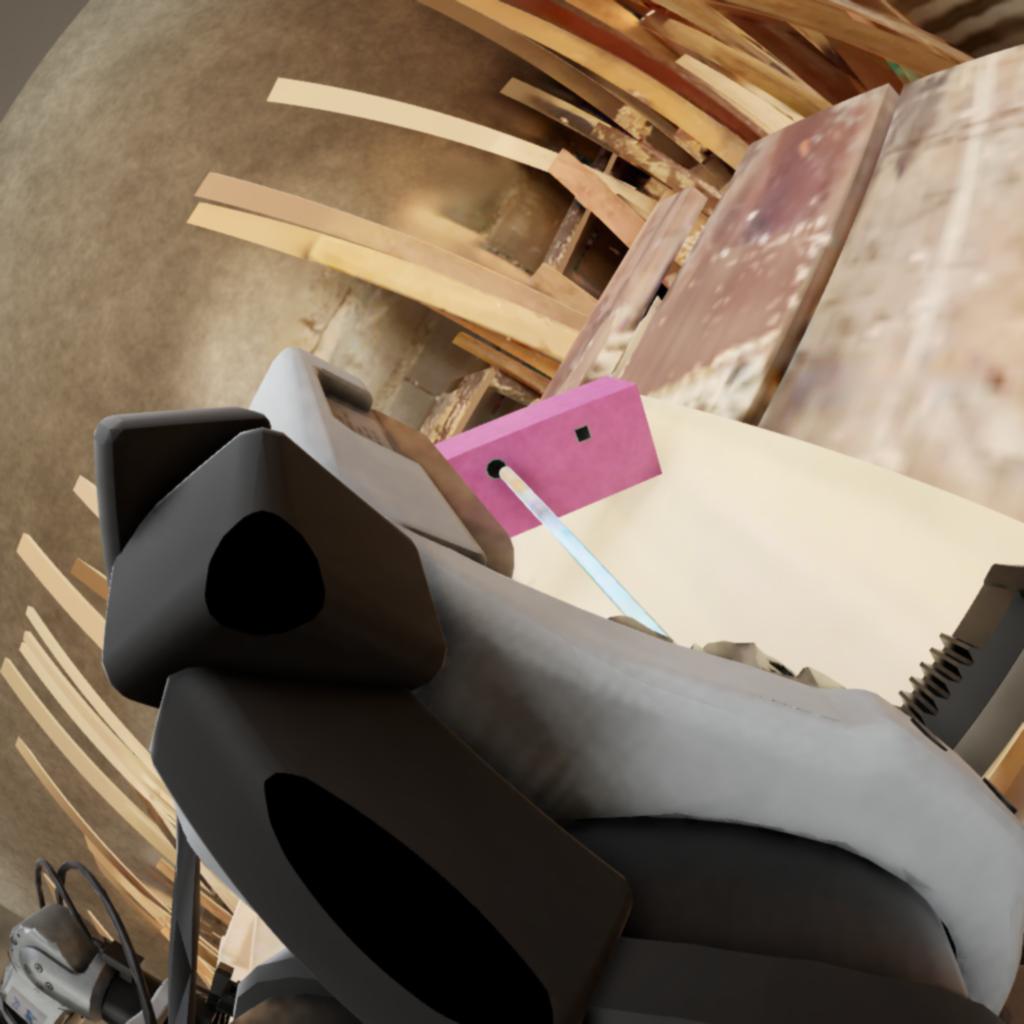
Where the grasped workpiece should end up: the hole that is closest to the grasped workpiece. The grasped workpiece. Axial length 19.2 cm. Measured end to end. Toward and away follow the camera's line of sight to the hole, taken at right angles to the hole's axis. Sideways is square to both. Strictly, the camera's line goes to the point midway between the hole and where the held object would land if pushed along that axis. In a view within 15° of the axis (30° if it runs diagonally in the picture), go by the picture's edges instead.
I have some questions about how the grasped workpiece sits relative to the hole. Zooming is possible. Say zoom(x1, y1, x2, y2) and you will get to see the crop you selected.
zoom(450, 410, 550, 510)
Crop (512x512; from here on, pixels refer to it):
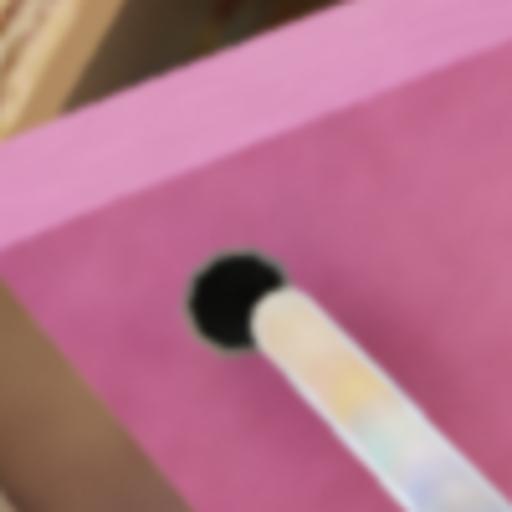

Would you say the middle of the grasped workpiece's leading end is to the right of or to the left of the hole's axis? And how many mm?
right, 2.6 mm

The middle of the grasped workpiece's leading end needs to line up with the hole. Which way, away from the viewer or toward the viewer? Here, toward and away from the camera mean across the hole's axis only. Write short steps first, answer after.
Leading end at [277, 314], hole at [239, 302]
Gap along the axis ≈ 1.5 mm
Pushed straight in, it lands at [275, 310]
Its miss has a component of 25.8 px away from the viewer
Scale that way ≈ 10.09 px/mm
Offset = 25.8 / 10.09 = 2.6 mm
=> toward

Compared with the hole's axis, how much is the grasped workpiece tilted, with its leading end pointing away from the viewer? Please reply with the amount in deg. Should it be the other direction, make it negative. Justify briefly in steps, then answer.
If it were straight, the grasped workpiece would be seen about 17° from end-on
It's seen about 29° from end-on
Its back end leans 29 - 17 = 12° away from the viewer, so its leading end points toward the viewer
=> -12

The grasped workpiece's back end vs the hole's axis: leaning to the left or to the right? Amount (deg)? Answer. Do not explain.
right, 6 degrees

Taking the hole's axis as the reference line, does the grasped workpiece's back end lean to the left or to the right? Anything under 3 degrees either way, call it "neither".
right
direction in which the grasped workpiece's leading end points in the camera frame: [-0.34, -0.42, 0.84]
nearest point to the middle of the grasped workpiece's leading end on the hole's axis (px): [241, 305]
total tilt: 13 degrees
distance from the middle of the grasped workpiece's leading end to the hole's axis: 3.6 mm
